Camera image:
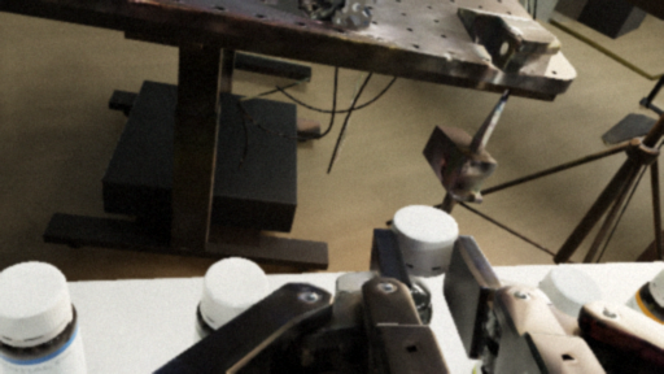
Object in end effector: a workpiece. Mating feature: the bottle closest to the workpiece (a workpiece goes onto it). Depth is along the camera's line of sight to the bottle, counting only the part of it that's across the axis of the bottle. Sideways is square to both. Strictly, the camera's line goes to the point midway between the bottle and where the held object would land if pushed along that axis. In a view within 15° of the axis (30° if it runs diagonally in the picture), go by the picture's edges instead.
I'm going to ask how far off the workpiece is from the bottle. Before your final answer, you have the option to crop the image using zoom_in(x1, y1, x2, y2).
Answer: zoom_in(320, 190, 490, 360)
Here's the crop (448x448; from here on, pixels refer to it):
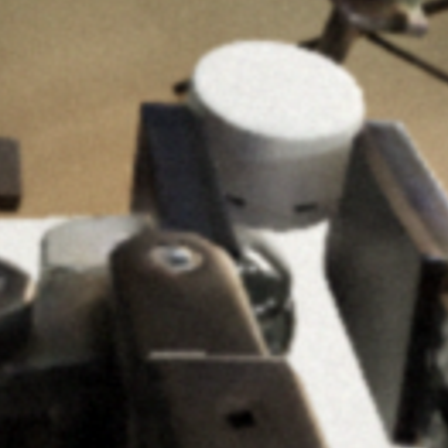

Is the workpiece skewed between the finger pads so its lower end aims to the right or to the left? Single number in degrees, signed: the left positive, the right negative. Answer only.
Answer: 1

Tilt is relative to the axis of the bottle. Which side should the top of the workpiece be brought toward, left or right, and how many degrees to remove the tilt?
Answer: Right, 12°

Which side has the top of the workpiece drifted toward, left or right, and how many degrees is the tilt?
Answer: Left, 12°

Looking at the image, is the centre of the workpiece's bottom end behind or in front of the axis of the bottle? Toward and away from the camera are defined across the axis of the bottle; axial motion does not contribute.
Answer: In front

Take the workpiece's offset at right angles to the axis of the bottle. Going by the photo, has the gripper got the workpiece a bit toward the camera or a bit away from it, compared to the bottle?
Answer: A bit toward the camera, 7.5 mm.

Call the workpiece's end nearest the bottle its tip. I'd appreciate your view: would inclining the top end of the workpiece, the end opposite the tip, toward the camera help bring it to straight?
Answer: Yes

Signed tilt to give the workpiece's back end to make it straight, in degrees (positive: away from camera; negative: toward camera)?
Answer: -5°
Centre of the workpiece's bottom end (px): [259, 176]
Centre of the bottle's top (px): [238, 265]
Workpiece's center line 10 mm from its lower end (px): [272, 111]
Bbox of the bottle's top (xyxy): [183, 219, 292, 314]
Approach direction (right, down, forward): [-0.22, 0.74, 0.64]
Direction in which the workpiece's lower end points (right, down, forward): [-0.07, 0.85, 0.52]
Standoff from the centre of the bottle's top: 24.2 mm
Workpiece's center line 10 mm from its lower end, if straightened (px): [286, 122]
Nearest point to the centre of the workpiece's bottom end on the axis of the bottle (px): [297, 150]
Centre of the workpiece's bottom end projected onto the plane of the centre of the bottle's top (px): [202, 292]
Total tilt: 13 deg
